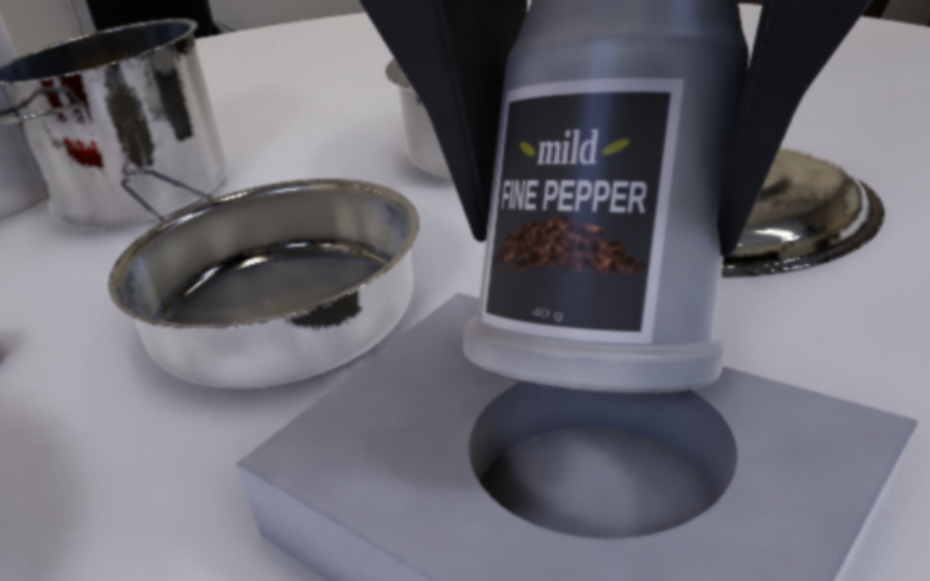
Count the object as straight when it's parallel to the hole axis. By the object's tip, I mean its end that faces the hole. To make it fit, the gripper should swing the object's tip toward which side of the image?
Right
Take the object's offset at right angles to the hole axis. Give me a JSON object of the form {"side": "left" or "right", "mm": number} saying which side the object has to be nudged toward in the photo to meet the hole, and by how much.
{"side": "right", "mm": 2.7}
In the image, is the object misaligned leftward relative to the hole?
Yes
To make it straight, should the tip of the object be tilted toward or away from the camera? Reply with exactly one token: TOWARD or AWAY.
AWAY
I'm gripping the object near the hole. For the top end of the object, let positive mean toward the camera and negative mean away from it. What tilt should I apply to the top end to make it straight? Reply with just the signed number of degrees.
24.1
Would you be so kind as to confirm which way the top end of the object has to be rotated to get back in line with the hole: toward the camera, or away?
Toward
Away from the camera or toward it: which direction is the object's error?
Away from the camera.
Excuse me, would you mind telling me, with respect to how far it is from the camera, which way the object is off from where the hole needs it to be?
Too far from the camera
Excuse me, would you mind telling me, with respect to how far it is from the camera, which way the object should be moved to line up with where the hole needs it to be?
Nearer the camera
